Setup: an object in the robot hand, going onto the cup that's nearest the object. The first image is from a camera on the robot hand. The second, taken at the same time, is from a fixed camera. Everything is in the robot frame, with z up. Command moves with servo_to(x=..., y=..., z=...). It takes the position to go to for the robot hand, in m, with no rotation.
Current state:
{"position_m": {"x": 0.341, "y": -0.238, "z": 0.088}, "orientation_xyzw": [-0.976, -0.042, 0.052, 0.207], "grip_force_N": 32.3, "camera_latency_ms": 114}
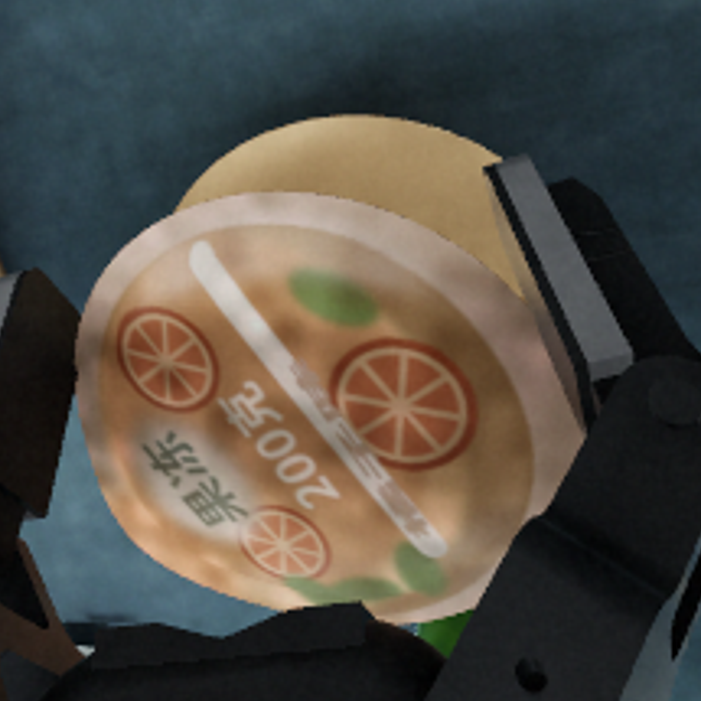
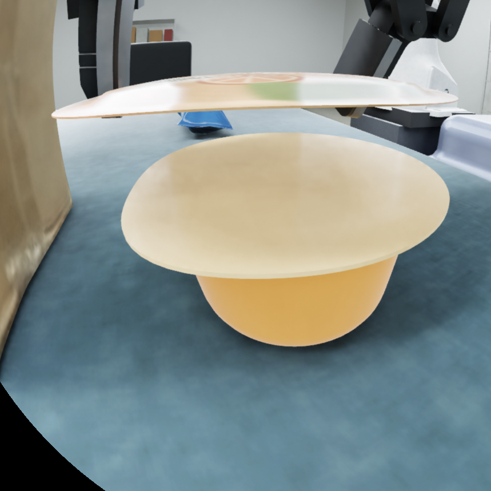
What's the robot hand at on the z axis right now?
0.088 m
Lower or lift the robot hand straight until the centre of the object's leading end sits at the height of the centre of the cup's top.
servo_to(x=0.341, y=-0.238, z=0.063)
